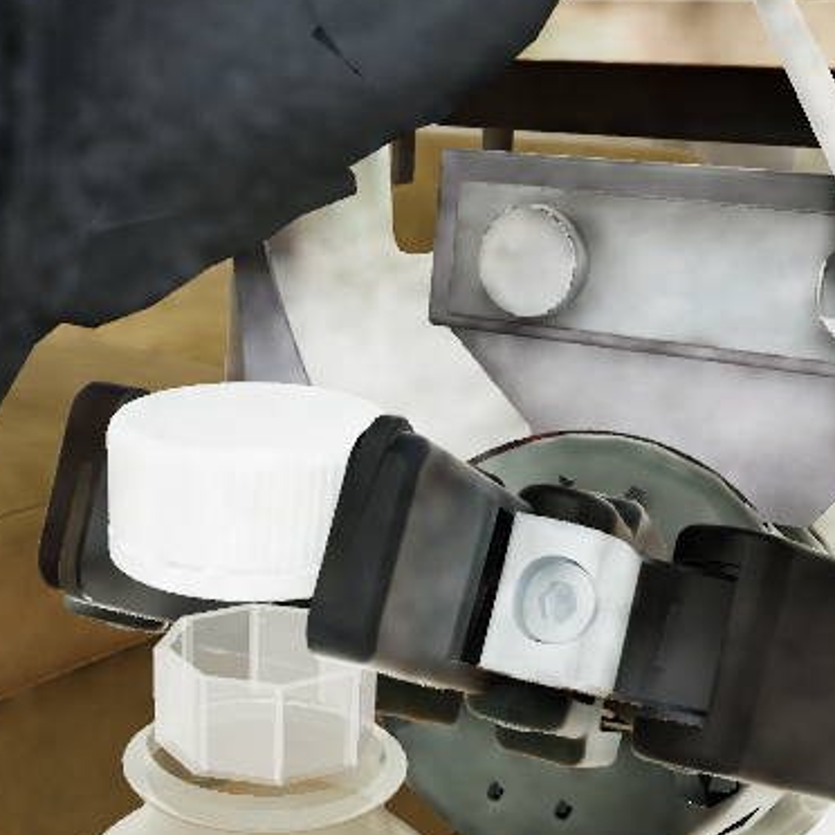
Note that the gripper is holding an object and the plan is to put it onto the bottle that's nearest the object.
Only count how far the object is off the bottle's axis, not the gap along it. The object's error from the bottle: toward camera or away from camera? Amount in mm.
Toward camera, 1.2 mm.

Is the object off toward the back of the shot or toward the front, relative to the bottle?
Toward the front

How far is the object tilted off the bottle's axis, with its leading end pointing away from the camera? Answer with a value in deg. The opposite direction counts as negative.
1

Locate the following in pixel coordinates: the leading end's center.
(252, 549)

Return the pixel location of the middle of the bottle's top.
(266, 643)

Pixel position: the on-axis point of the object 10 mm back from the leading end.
(253, 454)

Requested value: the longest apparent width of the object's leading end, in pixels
284 px

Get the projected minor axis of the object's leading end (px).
98 px

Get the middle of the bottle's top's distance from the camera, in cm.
15.9 cm

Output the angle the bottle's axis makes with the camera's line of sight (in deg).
67 degrees

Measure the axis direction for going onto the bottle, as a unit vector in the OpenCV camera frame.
[-0.01, 0.94, 0.35]

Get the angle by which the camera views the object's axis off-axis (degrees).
70 degrees

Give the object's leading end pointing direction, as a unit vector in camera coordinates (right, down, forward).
[-0.01, 0.93, 0.36]

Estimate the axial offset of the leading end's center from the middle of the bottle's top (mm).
10.8 mm

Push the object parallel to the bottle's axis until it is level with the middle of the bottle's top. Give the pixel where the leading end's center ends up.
(251, 648)

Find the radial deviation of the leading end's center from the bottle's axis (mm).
2.0 mm
